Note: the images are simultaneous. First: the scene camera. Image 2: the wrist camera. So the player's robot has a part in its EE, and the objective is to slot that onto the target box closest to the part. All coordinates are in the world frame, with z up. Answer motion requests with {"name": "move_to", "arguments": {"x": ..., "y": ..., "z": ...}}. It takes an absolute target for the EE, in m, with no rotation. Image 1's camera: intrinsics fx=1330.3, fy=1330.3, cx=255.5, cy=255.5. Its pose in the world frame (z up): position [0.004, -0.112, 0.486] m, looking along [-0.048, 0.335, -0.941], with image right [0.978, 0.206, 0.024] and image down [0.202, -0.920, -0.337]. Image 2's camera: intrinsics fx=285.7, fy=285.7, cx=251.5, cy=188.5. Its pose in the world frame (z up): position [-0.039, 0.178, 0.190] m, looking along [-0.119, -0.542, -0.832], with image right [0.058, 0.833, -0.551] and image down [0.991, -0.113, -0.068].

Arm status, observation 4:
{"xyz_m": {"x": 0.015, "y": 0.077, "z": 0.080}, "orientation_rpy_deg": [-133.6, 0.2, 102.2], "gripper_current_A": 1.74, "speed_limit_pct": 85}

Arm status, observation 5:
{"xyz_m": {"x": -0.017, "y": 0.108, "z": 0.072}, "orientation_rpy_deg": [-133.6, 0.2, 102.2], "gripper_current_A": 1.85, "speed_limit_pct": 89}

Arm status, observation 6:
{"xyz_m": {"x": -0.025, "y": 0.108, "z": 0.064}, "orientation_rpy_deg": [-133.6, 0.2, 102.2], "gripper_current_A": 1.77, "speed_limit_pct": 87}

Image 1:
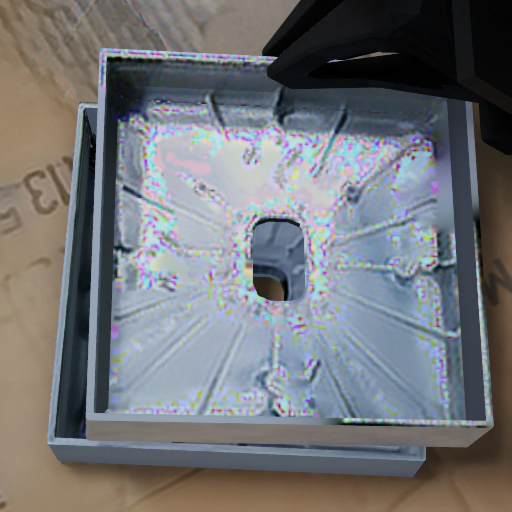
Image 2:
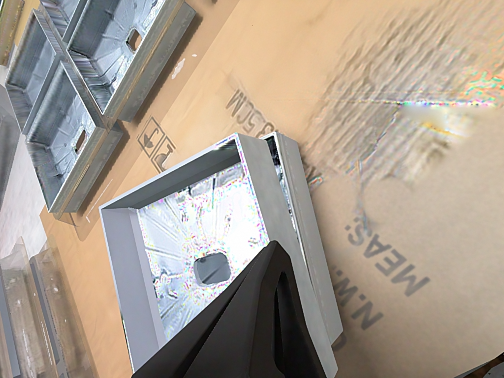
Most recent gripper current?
1.77 A

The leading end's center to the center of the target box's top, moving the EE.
{"name": "move_to", "arguments": {"x": -0.036, "y": 0.104, "z": 0.056}}

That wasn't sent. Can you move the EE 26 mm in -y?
{"name": "move_to", "arguments": {"x": -0.025, "y": 0.082, "z": 0.064}}

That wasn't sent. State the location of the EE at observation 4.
{"x": 0.015, "y": 0.077, "z": 0.080}
